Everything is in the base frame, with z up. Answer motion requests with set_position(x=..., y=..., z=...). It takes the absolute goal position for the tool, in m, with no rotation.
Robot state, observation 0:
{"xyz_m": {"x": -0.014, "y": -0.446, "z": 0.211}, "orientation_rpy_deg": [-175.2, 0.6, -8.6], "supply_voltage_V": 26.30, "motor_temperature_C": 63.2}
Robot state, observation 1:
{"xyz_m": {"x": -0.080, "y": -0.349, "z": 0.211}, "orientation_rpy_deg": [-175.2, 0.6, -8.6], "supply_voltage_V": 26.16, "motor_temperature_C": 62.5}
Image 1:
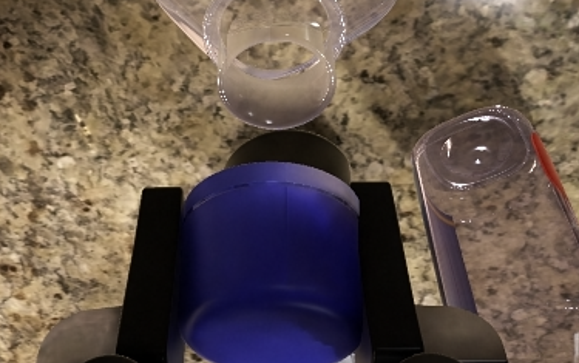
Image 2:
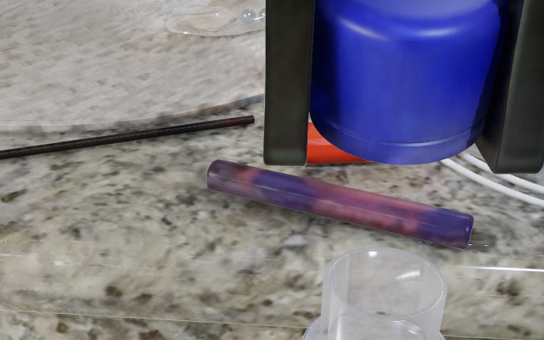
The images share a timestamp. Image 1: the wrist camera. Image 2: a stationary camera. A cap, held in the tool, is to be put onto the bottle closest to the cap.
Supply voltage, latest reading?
26.16 V
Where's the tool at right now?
{"x": -0.080, "y": -0.349, "z": 0.211}
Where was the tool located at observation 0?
{"x": -0.014, "y": -0.446, "z": 0.211}
